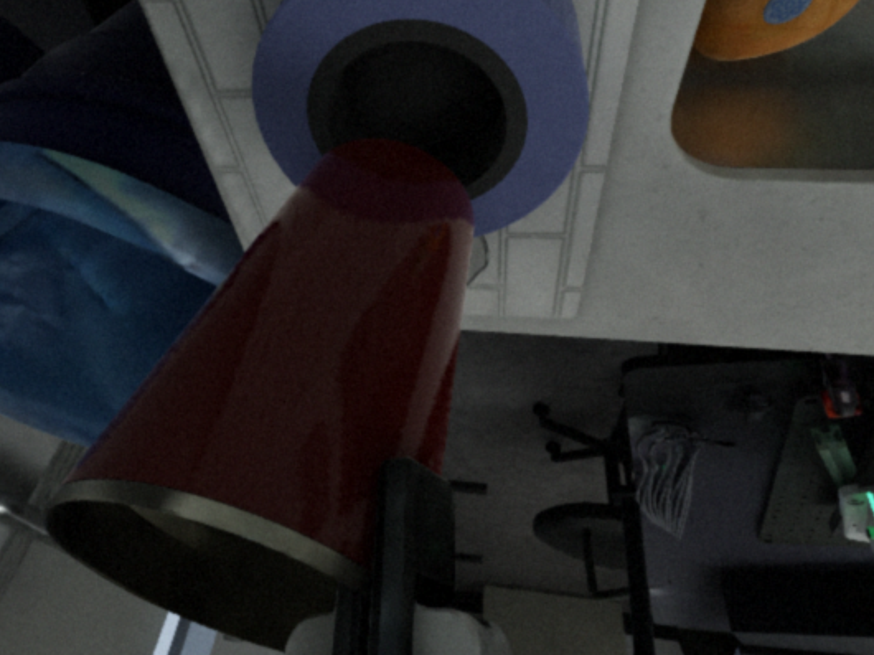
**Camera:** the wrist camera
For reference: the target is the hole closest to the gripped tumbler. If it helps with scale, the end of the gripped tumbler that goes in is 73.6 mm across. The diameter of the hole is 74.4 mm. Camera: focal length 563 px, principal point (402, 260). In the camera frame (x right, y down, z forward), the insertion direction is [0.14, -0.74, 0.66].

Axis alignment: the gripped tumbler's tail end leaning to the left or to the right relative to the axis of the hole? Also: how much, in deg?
7 deg left

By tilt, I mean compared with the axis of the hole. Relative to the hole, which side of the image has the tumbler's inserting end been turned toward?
Right

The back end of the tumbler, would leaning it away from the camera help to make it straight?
Yes

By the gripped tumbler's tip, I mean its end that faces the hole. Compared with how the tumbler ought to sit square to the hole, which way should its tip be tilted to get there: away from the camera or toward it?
Toward it

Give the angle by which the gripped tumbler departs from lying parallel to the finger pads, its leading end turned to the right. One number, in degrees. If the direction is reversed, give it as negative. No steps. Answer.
+7

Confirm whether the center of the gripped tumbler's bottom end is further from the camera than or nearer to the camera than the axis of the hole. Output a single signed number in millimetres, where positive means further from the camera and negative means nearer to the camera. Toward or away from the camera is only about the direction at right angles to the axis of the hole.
+20.5

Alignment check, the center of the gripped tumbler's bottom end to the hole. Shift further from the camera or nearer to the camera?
Nearer

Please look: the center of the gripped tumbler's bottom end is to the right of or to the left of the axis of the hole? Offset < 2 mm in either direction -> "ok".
Left

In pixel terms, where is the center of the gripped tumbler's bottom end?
(388, 213)

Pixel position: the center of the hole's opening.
(415, 127)

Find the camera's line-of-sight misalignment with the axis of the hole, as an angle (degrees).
35

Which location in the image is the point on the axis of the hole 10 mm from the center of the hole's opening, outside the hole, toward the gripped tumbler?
(412, 142)

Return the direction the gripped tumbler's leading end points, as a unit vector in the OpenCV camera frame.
[0.24, -0.66, 0.71]

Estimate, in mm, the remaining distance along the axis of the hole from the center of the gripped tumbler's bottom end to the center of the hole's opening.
31.2 mm

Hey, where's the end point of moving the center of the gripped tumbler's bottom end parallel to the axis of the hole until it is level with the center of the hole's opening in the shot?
(399, 164)
